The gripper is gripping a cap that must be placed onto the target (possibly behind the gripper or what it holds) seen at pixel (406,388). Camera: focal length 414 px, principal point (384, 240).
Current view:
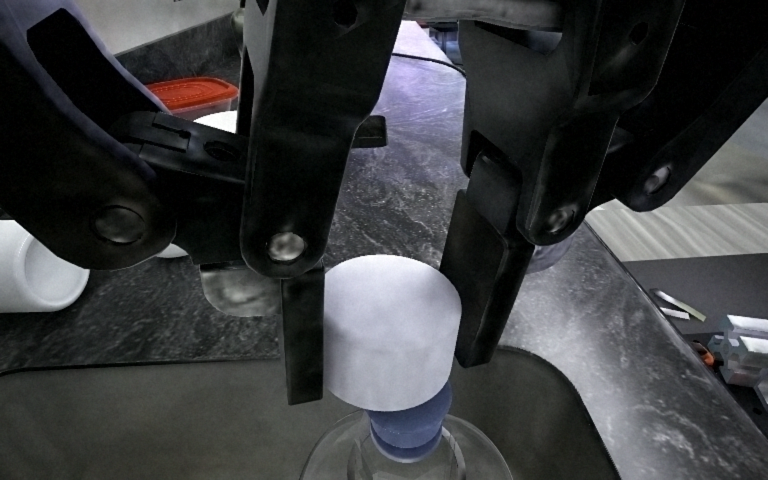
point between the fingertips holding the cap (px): (378, 353)
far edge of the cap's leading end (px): (382, 308)
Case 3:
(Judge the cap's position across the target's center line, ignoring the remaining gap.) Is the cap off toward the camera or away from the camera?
away from the camera
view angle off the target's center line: 36°
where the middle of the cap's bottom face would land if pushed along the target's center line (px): (383, 366)
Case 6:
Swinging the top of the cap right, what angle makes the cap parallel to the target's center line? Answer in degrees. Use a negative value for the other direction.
-6
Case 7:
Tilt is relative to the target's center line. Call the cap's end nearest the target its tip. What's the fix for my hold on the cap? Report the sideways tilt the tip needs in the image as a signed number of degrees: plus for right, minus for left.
6°
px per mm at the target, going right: 4.4
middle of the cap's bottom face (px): (382, 352)
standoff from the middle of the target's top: 4.9 mm
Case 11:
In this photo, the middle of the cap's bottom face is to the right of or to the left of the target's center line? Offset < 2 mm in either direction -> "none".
left
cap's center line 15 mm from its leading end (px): (387, 302)
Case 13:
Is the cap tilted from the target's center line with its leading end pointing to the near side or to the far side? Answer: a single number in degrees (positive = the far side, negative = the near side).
-4
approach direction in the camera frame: [0.03, 0.83, 0.56]
